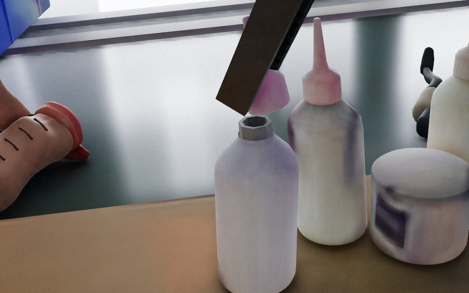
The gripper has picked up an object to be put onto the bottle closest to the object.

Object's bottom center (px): (269, 107)
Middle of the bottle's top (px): (254, 121)
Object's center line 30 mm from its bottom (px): (248, 30)
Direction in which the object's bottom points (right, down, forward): [0.28, 0.90, 0.33]
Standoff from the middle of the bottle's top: 5 mm
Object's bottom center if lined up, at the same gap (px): (254, 109)
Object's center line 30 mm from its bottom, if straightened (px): (265, 29)
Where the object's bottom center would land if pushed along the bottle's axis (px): (270, 119)

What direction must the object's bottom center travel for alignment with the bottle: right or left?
Left

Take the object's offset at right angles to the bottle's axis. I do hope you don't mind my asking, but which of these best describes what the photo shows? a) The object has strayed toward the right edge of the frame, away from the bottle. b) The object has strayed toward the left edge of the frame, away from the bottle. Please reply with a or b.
a

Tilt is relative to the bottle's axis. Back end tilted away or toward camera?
away

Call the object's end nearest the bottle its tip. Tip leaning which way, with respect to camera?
Toward the camera.

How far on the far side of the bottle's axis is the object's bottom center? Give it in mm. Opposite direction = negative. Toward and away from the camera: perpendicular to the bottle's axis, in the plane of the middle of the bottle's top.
1

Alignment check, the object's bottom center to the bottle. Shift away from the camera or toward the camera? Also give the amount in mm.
Toward, 1 mm
